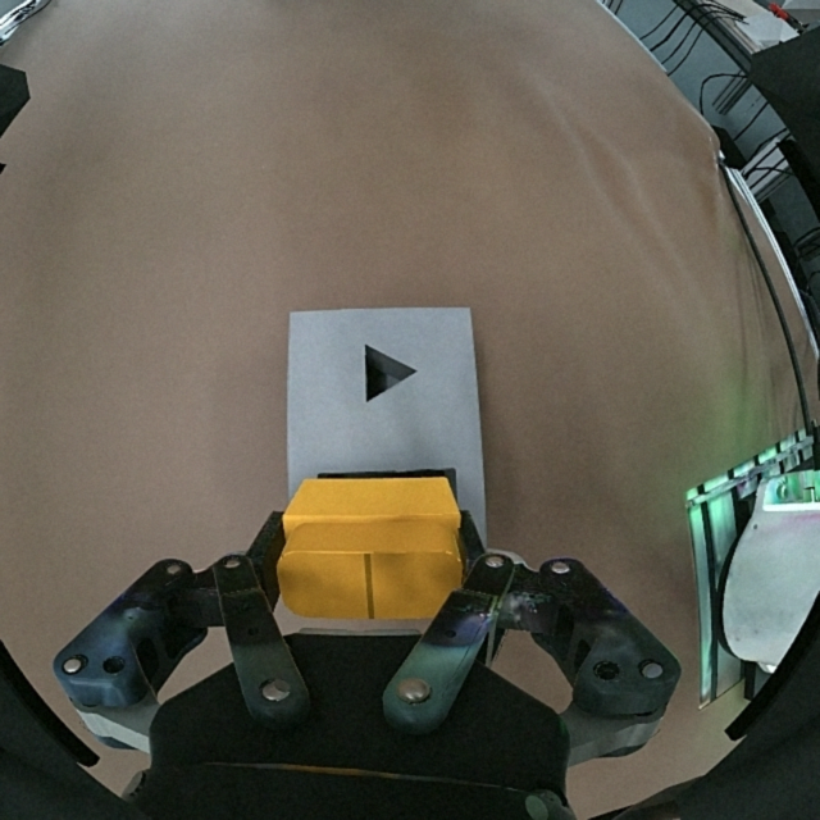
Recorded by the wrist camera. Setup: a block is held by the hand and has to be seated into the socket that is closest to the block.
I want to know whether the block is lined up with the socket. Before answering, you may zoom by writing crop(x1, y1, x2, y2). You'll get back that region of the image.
crop(230, 350, 510, 630)
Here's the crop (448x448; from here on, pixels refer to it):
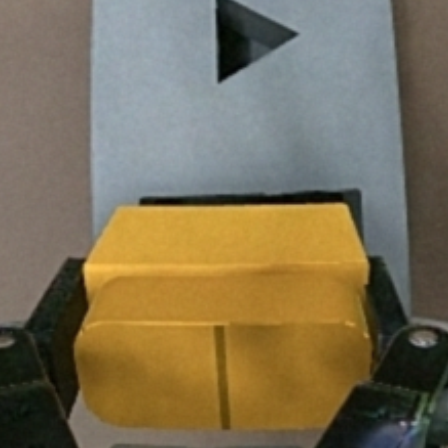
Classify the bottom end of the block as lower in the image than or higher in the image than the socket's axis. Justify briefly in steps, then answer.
Leading end at (233, 258), socket at (252, 251)
Gap along the axis ≈ 10.4 mm
Pushed straight in, it lands at (233, 256)
Its miss has a component of 5.0 px toward the bottom of the picture
Scale that way ≈ 3.41 px/mm
Offset = 5.0 / 3.41 = 1.5 mm
Final answer: Lower
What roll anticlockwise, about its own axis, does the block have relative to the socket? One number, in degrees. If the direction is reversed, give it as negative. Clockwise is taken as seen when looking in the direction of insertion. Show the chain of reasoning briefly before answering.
Across its leading end, its midline runs from (121, 258) to (346, 255)
Matched to the socket, that would run from (122, 260) to (346, 254)
So it's rolled about 1° clockwise
Final answer: -1
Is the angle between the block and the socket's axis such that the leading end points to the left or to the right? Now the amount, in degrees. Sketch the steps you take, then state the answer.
Leading end at (233, 258)
50 mm back along its center line: (224, 361)
If it were straight, that would be at (231, 276)
The difference has a component of 8.1 px to the left
At about 4.96 px/mm, that's 8.1 / 4.96 = 1.6 mm
Its tail end leans asin(1.6 / 50) = 2° that way, so its leading end points to the right
Final answer: Right, 2°
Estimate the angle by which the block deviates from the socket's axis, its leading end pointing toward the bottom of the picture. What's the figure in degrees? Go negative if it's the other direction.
-22
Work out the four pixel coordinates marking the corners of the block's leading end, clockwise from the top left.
(116, 205), (347, 202), (345, 305), (127, 307)
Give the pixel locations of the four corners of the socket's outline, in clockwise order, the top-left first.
(138, 196), (361, 188), (366, 301), (143, 311)
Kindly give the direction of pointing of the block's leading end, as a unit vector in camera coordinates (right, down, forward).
[-0.04, -0.20, 0.98]
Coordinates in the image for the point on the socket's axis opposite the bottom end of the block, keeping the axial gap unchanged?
(253, 253)
